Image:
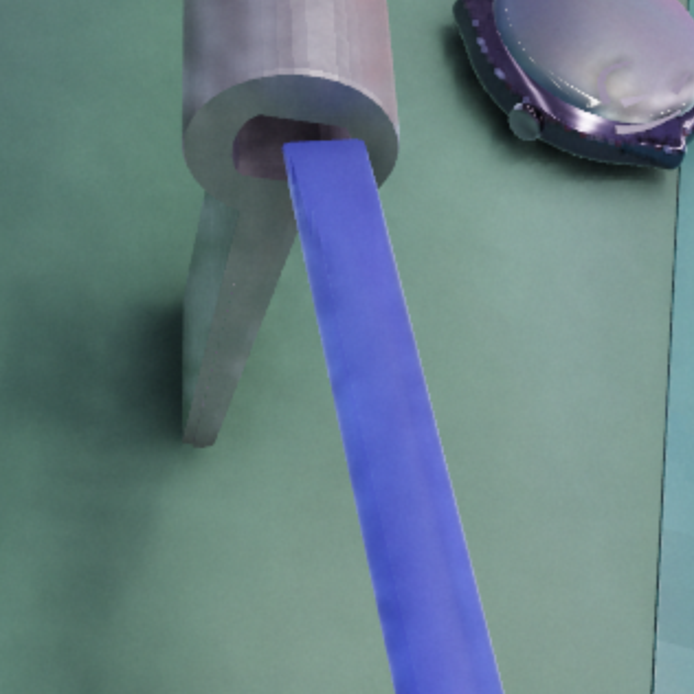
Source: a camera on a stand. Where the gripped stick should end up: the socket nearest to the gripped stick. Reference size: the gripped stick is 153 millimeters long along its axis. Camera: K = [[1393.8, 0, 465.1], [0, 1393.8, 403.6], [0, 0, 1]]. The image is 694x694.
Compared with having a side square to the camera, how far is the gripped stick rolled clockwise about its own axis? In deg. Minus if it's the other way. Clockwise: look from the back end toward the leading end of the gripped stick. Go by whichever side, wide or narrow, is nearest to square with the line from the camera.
14

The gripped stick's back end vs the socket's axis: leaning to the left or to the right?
Right

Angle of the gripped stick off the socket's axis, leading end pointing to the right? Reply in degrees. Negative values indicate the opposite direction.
-7

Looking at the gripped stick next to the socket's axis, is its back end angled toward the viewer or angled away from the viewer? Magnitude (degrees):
1° toward

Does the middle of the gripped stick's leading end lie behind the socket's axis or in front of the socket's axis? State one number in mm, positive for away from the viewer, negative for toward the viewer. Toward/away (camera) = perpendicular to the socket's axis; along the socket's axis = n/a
-4.4

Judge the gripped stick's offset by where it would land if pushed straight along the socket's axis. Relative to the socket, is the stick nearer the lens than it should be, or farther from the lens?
Nearer

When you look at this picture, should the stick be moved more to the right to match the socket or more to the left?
left

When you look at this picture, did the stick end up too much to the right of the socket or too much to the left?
right

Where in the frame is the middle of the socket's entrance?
(292, 151)

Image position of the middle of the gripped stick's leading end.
(322, 142)

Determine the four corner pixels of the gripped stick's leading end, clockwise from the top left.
(281, 140), (364, 136), (363, 145), (280, 149)

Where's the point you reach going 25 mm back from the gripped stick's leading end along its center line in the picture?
(369, 345)

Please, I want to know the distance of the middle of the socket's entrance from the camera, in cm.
14.7 cm

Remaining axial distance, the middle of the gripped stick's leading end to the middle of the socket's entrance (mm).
2.9 mm

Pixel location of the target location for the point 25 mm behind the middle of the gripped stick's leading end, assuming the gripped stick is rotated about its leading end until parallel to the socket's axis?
(334, 350)

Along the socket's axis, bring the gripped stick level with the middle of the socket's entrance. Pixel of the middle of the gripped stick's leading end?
(321, 121)
